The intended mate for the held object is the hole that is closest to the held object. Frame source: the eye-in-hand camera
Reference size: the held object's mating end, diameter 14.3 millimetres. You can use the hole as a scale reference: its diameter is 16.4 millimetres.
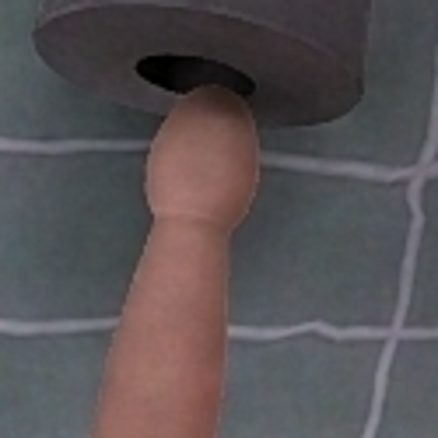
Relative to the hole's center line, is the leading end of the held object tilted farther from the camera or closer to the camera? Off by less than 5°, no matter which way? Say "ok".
farther
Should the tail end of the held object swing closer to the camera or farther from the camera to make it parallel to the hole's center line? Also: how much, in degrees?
farther, 8°
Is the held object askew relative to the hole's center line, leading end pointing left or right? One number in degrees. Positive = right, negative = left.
1
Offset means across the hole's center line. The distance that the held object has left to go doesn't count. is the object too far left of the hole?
no
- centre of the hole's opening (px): [195, 78]
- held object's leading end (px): [218, 91]
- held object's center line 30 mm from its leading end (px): [175, 314]
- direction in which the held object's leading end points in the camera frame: [0.16, -0.95, 0.26]
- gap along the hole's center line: 1.2 mm
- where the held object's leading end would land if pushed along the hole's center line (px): [220, 83]
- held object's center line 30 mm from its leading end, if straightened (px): [180, 316]
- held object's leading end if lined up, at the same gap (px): [193, 86]
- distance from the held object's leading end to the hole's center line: 3.4 mm
